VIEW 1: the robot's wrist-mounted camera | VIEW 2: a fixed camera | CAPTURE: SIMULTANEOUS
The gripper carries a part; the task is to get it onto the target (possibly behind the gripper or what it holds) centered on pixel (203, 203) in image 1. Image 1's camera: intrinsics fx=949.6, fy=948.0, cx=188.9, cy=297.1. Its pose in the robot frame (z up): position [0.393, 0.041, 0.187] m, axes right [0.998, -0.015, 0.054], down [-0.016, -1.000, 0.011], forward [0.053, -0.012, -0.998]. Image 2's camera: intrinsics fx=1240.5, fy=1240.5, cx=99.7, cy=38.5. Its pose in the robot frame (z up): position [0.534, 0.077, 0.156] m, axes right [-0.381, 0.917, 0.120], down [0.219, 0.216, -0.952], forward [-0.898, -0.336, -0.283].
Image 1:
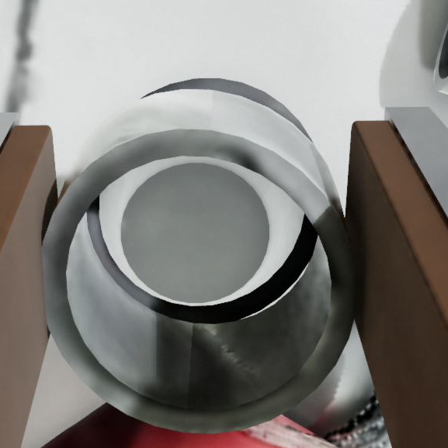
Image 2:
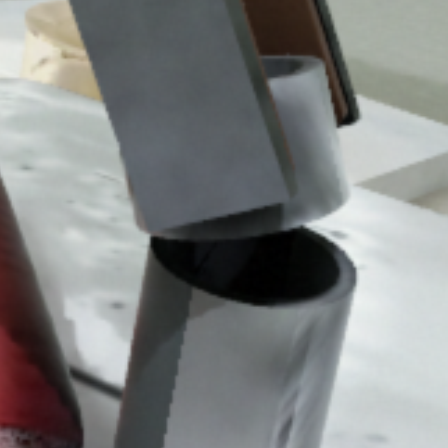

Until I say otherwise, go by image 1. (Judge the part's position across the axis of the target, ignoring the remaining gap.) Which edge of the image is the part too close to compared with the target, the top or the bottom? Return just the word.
bottom
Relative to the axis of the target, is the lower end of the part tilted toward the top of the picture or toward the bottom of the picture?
Up
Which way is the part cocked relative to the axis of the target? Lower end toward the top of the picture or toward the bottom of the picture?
Up
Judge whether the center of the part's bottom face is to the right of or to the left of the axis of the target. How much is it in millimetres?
0.5 mm left
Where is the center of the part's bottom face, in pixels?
[201, 219]
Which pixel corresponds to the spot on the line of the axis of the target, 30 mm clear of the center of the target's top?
[233, 165]
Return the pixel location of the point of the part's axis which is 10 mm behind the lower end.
[201, 252]
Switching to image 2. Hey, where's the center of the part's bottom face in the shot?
[244, 211]
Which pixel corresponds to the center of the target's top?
[252, 253]
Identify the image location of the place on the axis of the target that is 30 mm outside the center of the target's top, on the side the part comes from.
[293, 13]
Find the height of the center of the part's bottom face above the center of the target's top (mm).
4.6
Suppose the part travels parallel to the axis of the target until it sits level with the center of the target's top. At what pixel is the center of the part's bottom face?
[238, 247]
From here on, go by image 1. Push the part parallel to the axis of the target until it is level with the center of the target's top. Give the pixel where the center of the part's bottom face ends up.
[198, 222]
